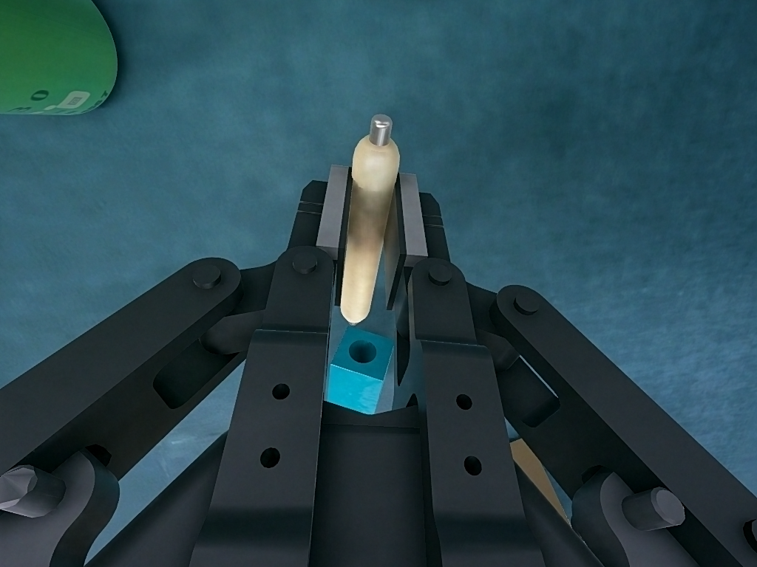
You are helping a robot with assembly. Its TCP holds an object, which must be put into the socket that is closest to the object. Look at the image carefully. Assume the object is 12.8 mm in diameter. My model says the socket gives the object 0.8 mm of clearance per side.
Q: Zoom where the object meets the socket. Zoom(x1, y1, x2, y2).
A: zoom(240, 250, 420, 430)
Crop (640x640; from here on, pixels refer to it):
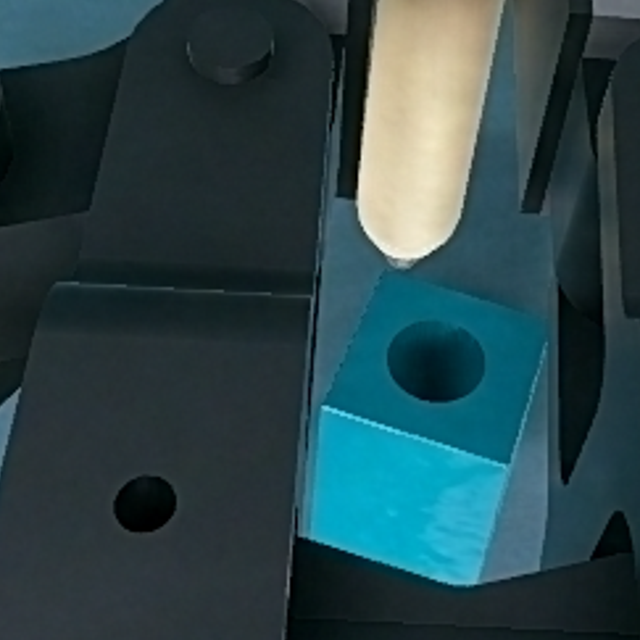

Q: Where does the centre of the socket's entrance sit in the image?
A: (436, 360)

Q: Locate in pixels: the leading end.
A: (401, 259)

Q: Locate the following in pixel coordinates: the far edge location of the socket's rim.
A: (442, 320)

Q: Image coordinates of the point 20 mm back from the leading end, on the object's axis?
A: (414, 171)

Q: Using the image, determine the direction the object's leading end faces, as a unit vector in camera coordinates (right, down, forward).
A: [-0.13, 0.60, 0.79]

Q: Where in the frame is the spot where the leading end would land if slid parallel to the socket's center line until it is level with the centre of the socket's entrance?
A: (386, 369)

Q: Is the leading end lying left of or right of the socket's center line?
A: left

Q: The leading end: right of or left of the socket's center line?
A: left

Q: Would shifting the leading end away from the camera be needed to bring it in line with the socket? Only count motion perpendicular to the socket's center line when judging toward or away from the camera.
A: yes

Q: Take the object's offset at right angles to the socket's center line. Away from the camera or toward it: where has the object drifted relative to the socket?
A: Toward it

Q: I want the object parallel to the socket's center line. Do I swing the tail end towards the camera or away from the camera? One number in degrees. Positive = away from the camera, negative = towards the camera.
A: 9
